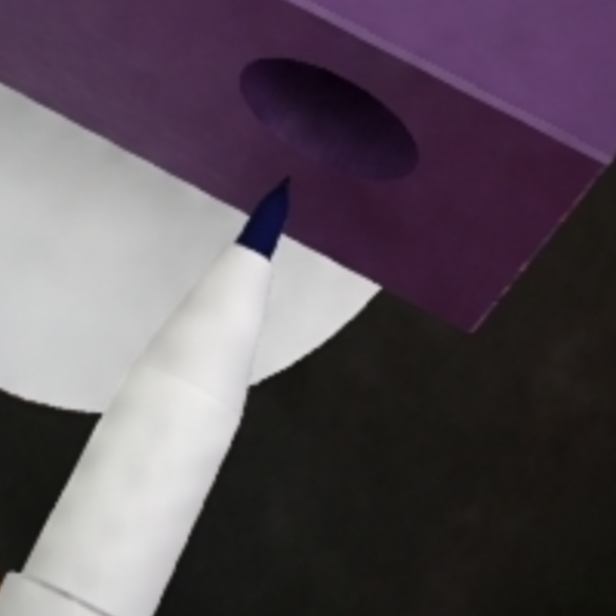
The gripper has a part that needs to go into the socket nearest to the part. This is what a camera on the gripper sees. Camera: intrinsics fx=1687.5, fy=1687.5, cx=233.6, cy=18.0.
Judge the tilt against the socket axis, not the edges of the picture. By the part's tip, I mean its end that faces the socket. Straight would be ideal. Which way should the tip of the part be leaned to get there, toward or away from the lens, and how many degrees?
Away from the lens, 5.2°
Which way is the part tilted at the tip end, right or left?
Left
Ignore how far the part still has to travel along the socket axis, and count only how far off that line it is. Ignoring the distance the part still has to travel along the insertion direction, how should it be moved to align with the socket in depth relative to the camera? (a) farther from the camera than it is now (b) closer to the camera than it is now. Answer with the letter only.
b
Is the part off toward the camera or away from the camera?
away from the camera
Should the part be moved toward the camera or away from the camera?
toward the camera
